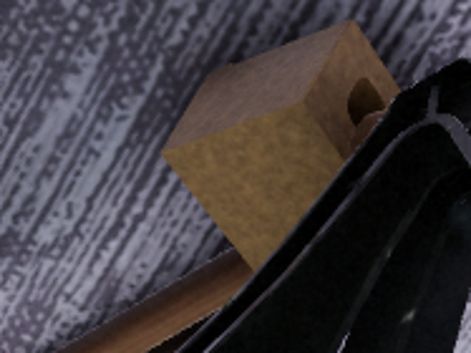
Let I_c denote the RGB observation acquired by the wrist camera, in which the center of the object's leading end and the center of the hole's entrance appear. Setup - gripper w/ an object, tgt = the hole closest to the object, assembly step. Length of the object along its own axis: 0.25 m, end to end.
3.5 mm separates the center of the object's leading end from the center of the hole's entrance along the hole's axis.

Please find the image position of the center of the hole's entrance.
(367, 109)
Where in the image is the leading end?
(367, 146)
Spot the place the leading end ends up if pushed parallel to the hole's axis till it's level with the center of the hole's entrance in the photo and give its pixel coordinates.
(347, 152)
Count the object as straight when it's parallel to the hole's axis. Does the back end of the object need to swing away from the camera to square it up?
Yes
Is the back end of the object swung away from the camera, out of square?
No
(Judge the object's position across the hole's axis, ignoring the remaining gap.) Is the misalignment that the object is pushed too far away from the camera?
No
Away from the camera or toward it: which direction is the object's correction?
Away from the camera.
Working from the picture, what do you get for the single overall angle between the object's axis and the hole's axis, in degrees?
8 degrees
